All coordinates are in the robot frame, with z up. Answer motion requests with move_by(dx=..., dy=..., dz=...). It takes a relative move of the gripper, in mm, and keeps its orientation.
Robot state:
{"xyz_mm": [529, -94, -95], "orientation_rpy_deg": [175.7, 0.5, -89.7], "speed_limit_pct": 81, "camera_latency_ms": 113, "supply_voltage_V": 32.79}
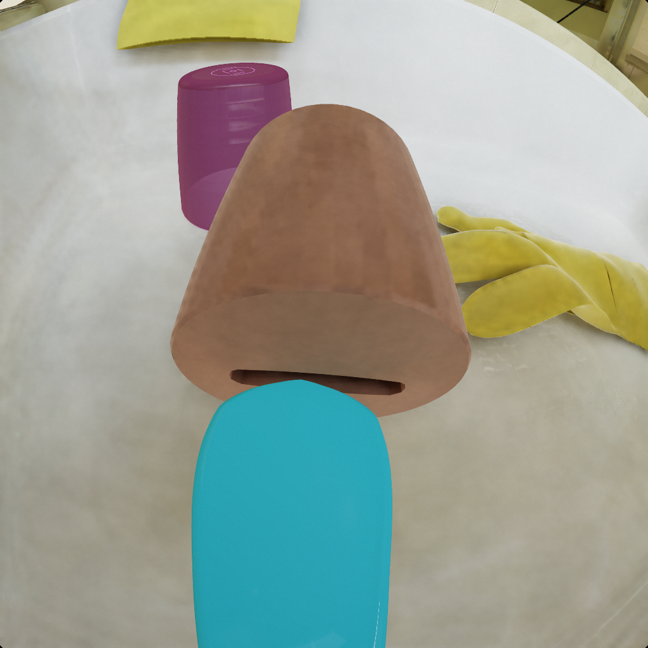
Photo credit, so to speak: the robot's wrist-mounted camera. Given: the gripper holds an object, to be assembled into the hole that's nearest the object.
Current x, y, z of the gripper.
[529, -94, -95]
